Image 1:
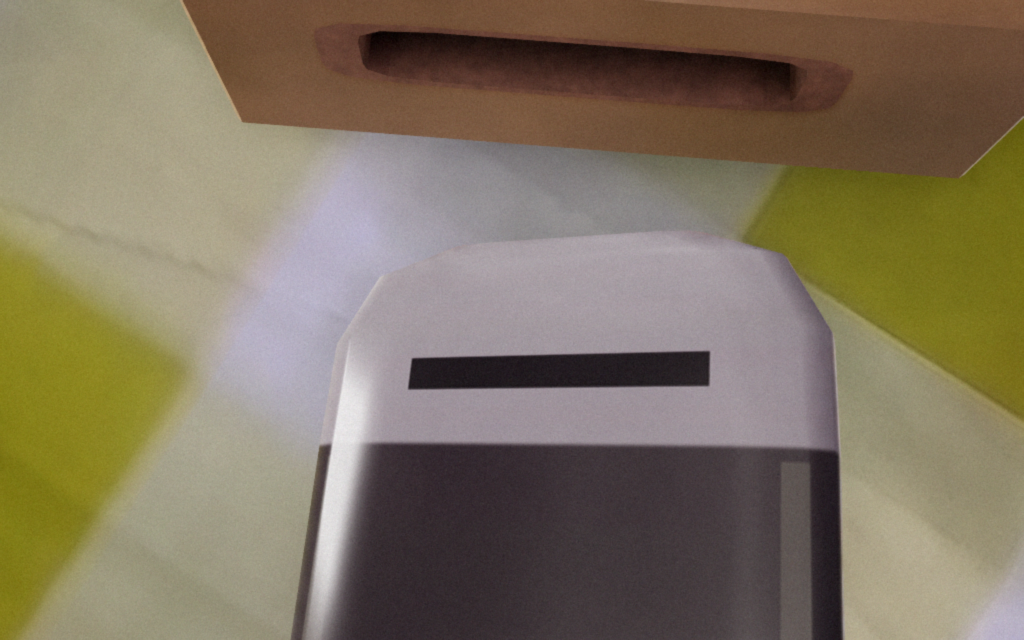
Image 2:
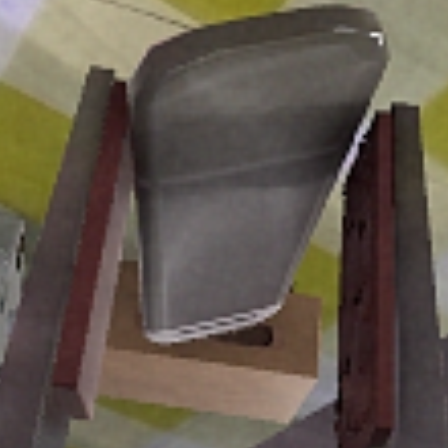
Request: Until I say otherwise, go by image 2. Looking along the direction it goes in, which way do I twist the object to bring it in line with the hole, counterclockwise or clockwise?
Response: Twist it 21° clockwise.
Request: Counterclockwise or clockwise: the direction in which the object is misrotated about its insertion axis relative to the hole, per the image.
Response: counterclockwise
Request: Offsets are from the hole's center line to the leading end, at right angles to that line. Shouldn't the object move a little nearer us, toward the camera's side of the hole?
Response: No
